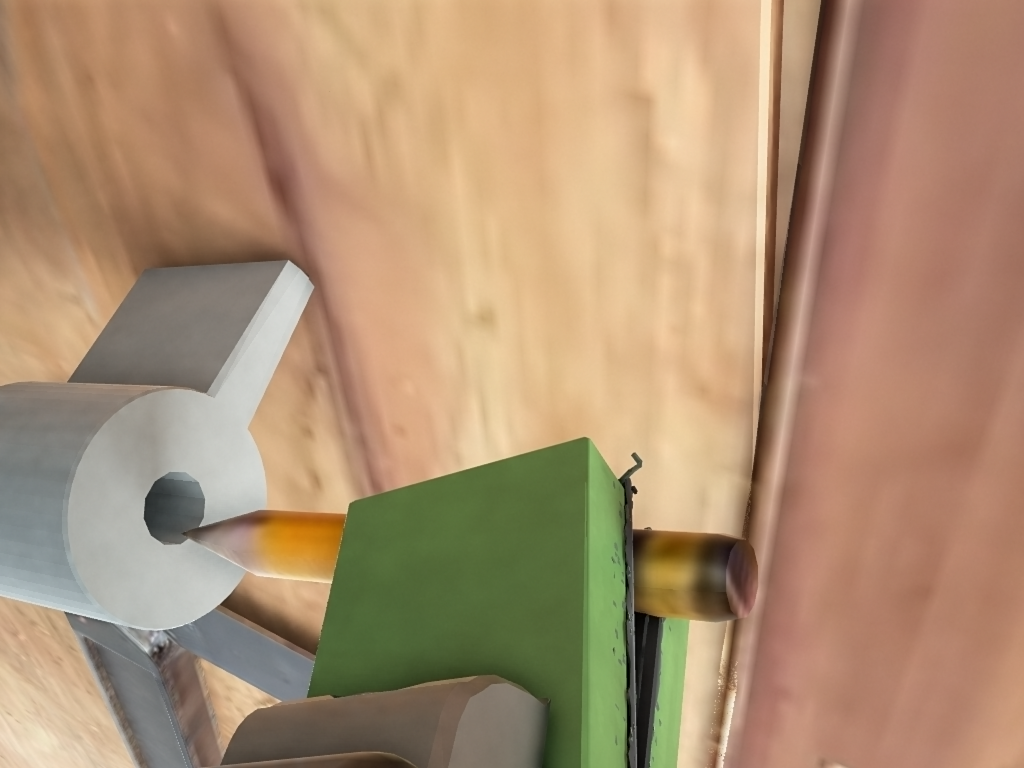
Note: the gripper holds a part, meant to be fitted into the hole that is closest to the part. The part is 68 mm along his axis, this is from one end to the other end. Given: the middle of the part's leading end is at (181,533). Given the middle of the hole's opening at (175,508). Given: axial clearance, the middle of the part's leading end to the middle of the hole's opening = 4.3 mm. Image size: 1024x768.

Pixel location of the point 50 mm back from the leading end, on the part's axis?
(554,561)
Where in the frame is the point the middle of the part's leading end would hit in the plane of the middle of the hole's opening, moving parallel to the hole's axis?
(157,530)
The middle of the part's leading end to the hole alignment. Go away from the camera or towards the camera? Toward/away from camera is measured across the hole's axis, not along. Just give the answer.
away
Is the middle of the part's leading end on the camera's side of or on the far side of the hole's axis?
camera's side
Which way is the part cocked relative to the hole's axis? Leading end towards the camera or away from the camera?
towards
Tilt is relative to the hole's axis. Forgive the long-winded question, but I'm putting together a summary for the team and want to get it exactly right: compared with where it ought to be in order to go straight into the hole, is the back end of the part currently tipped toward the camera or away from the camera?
Away
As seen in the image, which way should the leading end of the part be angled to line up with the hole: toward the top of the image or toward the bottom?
top
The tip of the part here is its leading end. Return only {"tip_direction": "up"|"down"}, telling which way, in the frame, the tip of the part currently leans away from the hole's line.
{"tip_direction": "down"}
